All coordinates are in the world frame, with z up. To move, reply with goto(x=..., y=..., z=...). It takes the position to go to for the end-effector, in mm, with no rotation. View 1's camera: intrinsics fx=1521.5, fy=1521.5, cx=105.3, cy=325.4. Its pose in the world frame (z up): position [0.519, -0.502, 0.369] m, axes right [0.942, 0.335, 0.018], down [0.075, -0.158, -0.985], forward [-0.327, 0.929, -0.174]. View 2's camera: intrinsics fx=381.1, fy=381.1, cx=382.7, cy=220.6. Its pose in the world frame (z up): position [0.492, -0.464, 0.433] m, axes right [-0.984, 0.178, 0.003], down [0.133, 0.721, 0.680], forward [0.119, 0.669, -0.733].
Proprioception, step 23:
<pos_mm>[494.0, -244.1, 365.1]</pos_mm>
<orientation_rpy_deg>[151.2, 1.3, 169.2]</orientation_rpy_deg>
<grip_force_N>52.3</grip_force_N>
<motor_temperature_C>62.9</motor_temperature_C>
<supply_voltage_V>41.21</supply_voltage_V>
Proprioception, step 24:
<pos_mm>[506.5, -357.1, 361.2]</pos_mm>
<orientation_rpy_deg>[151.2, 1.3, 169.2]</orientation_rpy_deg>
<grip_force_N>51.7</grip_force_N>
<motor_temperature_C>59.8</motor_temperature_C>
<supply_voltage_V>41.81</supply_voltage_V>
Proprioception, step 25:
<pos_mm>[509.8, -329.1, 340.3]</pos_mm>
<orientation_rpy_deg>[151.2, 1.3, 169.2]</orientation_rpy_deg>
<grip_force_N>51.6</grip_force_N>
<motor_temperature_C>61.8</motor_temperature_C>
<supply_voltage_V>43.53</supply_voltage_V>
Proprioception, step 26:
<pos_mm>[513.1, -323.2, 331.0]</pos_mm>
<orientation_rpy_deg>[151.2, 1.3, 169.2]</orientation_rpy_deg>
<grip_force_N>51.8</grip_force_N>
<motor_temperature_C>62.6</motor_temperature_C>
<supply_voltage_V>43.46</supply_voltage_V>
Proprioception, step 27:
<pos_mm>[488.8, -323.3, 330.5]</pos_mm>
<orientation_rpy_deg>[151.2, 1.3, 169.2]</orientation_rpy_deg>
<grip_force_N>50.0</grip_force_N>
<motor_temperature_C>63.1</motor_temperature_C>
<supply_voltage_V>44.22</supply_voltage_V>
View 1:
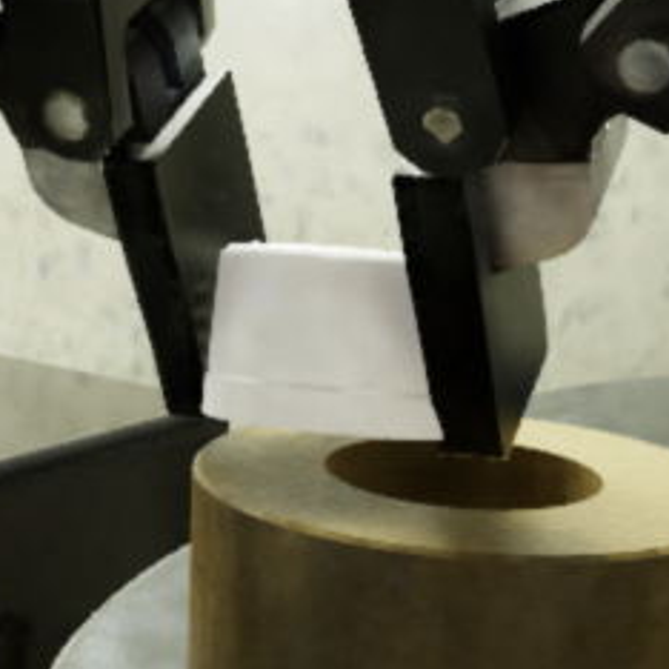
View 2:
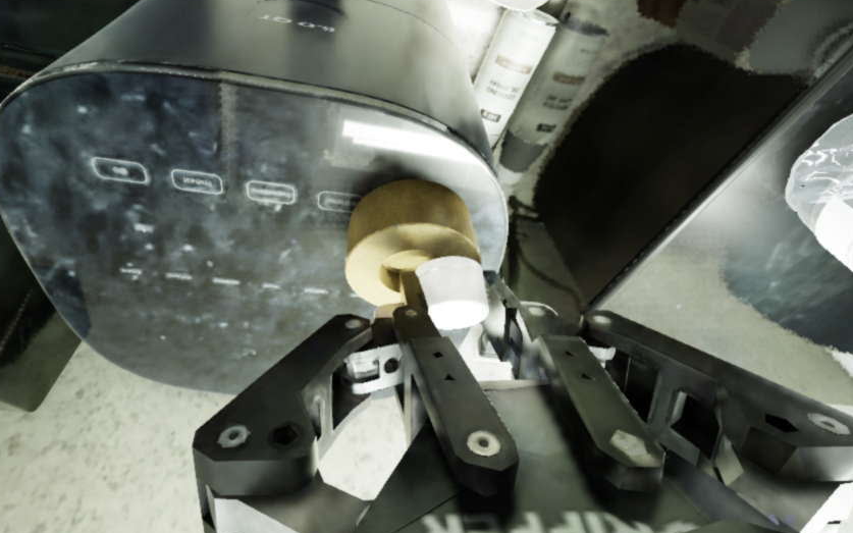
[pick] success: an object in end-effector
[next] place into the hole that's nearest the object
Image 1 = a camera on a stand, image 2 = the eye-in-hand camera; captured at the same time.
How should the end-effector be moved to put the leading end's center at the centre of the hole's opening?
goto(x=503.9, y=-321.0, z=326.2)
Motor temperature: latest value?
63.1 C
